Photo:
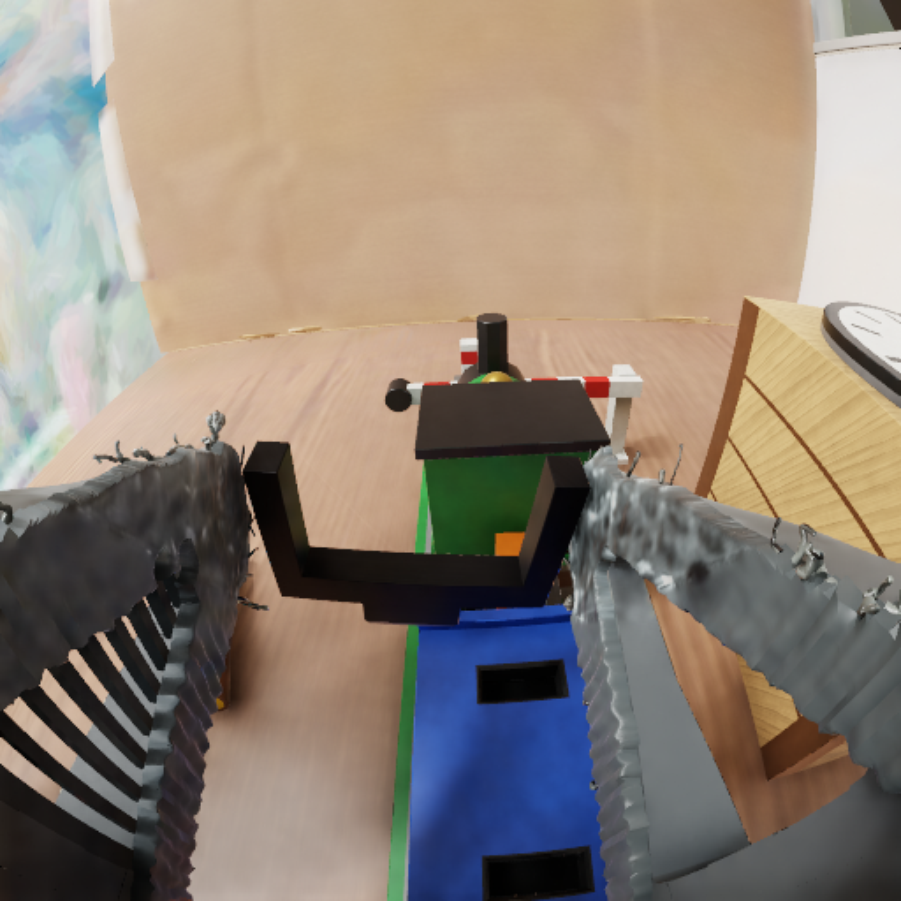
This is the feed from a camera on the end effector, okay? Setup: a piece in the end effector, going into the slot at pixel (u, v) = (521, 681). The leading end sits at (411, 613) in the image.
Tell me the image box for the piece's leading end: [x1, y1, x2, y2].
[366, 597, 456, 628]
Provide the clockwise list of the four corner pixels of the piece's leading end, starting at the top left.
(369, 597), (455, 601), (456, 628), (366, 625)
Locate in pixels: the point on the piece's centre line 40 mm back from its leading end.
(416, 478)
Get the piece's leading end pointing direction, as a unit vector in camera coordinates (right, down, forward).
[-0.08, 0.79, 0.61]
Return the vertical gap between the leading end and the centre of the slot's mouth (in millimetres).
29.1 mm
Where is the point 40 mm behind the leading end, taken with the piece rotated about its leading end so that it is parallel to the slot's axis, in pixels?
(381, 471)
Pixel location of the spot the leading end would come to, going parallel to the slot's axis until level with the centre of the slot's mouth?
(425, 671)
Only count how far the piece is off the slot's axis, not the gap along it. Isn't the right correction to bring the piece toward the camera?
Yes
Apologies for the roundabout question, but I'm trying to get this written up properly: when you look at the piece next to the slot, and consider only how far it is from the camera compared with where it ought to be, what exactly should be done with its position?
Move it closer to the camera
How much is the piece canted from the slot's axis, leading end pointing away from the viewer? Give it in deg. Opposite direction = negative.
3
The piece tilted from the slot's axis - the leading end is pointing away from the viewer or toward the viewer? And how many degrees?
Away, 3°
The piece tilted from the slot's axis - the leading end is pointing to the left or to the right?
Left
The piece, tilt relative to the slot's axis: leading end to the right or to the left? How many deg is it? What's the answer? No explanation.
Left, 8°
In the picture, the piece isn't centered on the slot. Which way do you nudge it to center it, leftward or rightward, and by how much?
Rightward, 25.4 mm
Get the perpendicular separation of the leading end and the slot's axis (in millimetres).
25.9 mm
